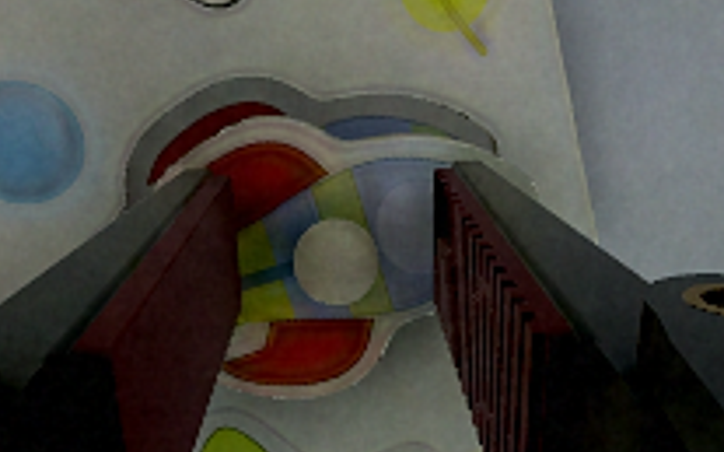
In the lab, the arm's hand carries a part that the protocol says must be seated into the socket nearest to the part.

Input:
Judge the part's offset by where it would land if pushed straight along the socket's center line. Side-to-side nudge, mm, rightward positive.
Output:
-2.9 mm
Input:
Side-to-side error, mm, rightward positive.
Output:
2.9 mm
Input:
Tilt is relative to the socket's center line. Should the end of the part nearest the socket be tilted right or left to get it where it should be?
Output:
left
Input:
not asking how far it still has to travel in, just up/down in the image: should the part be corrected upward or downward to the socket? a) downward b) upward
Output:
b
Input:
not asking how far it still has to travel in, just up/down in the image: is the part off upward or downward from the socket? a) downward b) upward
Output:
a
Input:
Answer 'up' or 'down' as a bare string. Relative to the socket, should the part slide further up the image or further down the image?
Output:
up
